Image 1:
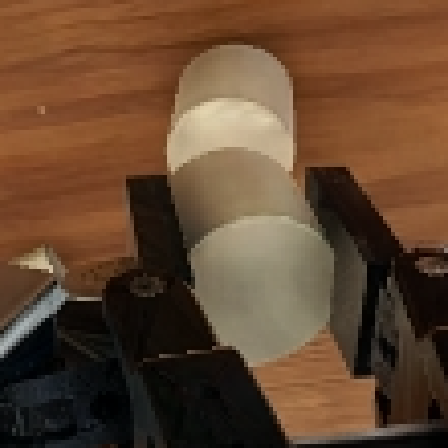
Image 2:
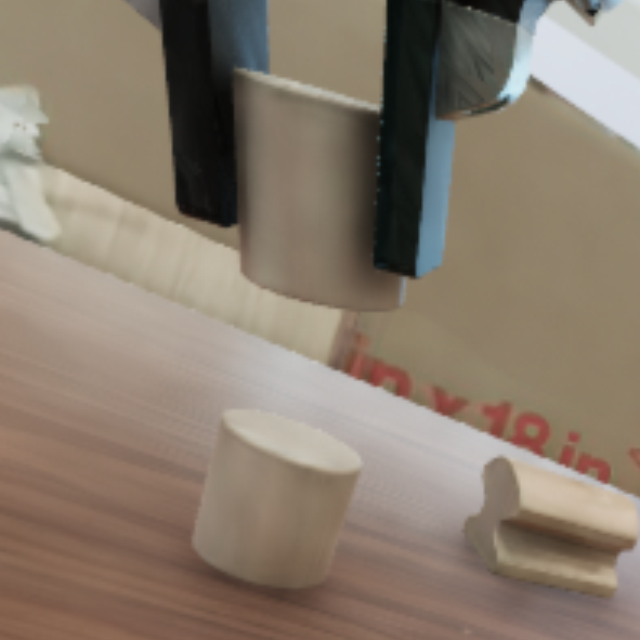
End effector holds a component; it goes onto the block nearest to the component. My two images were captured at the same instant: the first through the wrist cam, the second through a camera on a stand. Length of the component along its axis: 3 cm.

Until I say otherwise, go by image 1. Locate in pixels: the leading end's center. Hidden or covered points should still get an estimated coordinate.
x=227, y=215
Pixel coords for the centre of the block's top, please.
x=230, y=156
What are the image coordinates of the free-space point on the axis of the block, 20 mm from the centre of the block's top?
x=227, y=206
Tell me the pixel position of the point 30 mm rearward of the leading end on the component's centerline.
x=257, y=294
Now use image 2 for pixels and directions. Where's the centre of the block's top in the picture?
x=295, y=438
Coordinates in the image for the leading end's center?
x=325, y=288
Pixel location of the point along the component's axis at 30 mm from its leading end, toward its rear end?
x=328, y=93
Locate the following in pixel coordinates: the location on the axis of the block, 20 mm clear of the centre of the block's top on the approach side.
x=319, y=346
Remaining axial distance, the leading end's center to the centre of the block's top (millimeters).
31.4 mm
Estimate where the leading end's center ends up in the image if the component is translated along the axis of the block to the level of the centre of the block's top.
x=285, y=442
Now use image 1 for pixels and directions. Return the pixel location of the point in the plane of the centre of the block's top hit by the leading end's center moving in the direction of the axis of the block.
x=232, y=135
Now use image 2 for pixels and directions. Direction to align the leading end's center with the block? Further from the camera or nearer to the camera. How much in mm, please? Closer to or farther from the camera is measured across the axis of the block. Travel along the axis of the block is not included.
Further, 5.1 mm
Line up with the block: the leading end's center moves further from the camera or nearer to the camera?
Further
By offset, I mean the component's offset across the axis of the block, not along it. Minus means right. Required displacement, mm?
-1.7 mm
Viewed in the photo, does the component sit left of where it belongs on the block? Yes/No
Yes
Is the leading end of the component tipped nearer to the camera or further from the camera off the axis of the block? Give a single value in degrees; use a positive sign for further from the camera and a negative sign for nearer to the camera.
5
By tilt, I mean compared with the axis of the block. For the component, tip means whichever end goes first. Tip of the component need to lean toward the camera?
Yes
